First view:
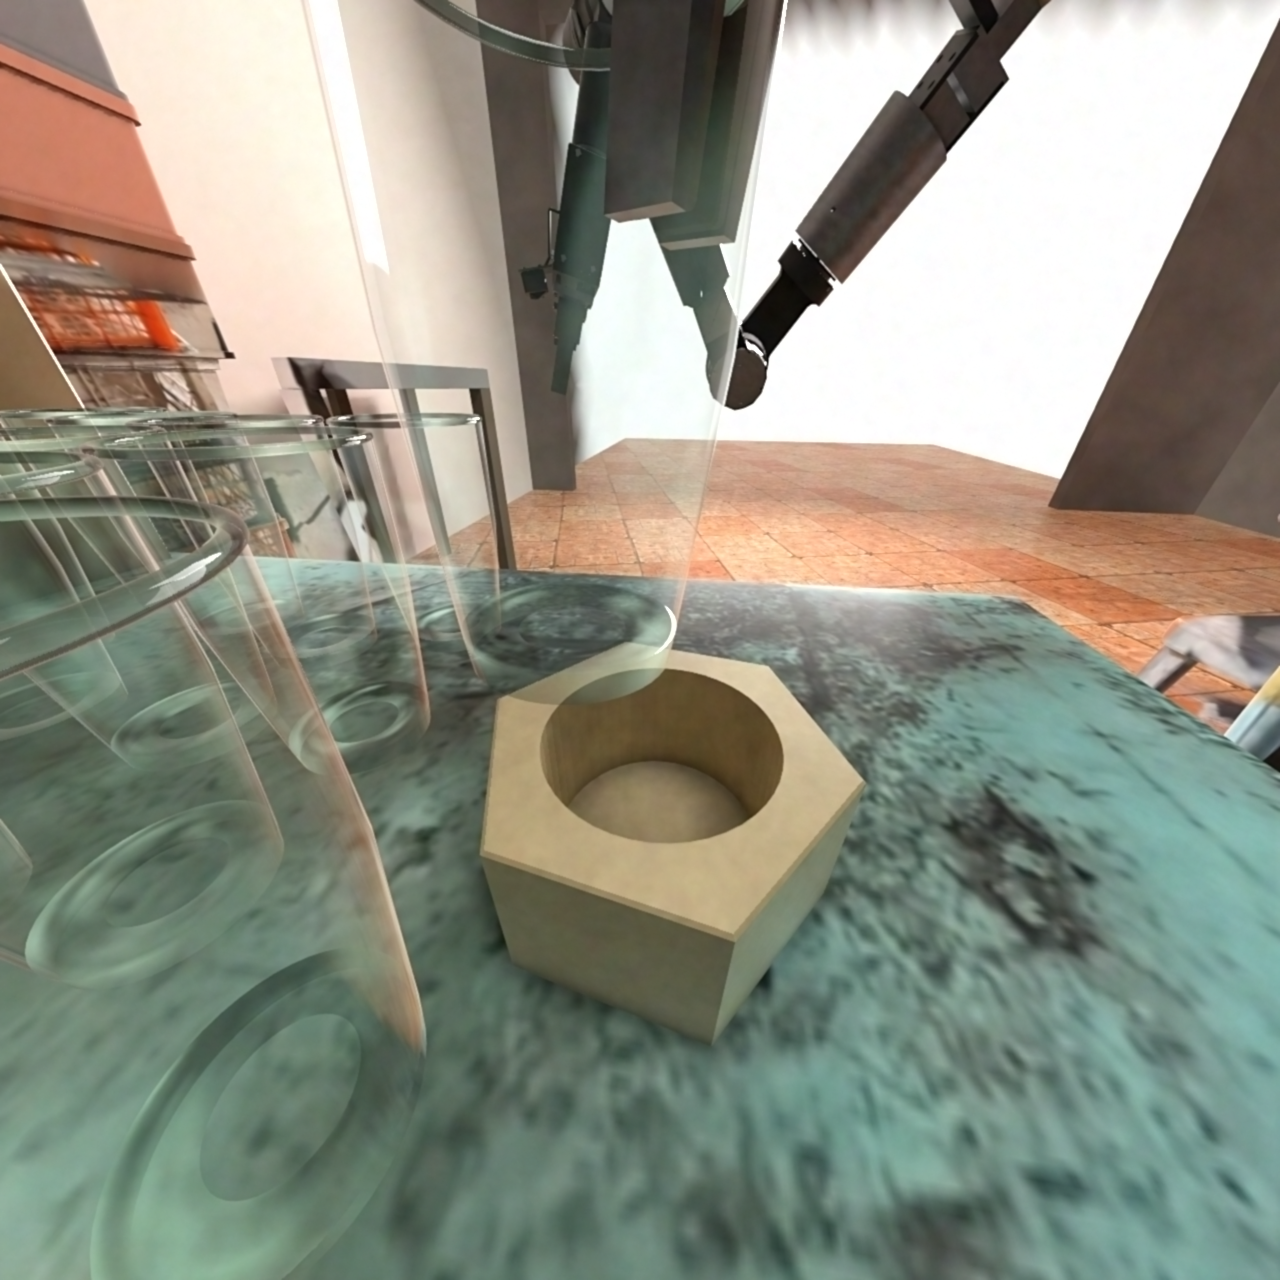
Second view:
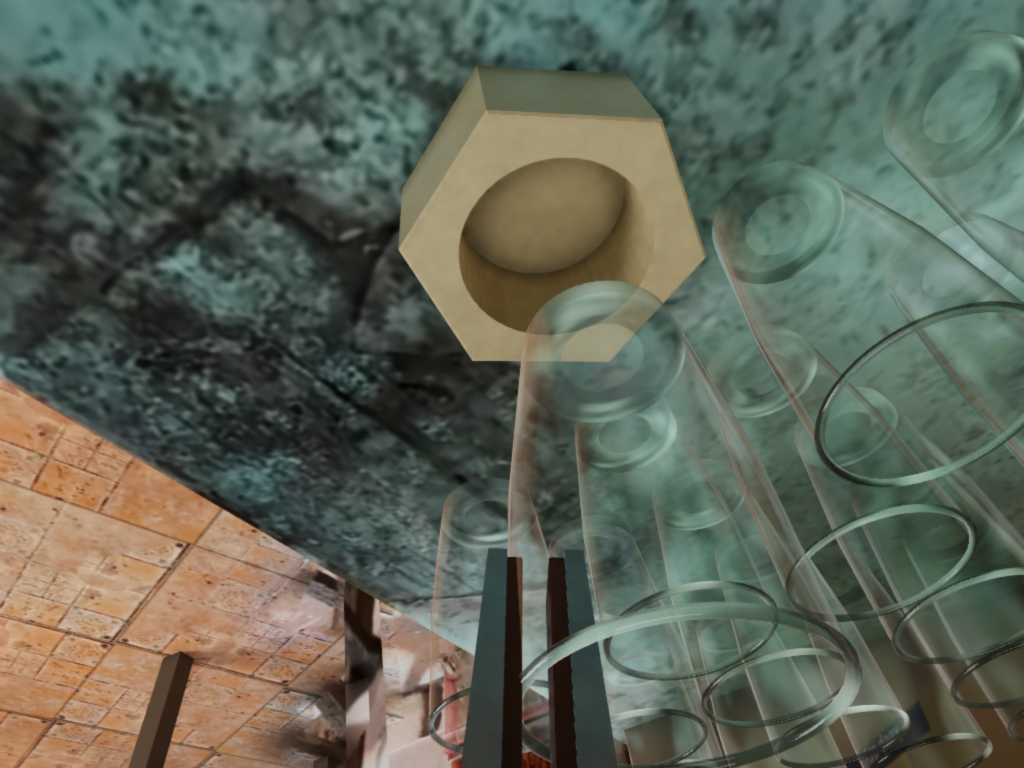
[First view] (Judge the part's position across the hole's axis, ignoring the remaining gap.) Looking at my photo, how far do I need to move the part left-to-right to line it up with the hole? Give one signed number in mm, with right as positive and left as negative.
+20.4 mm
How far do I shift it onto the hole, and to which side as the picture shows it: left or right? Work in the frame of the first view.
20.4 mm to the right
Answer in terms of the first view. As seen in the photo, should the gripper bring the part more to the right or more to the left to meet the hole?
It should bring it more to the right.
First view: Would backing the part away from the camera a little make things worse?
Yes
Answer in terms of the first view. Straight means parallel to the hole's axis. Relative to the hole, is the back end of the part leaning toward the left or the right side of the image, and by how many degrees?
Toward the right side, 2 degrees
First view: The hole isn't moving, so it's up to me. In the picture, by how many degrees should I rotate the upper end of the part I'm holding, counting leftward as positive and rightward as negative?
2°
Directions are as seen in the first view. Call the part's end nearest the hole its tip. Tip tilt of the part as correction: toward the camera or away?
As correction, the tip should be tilted 2° away from the camera.
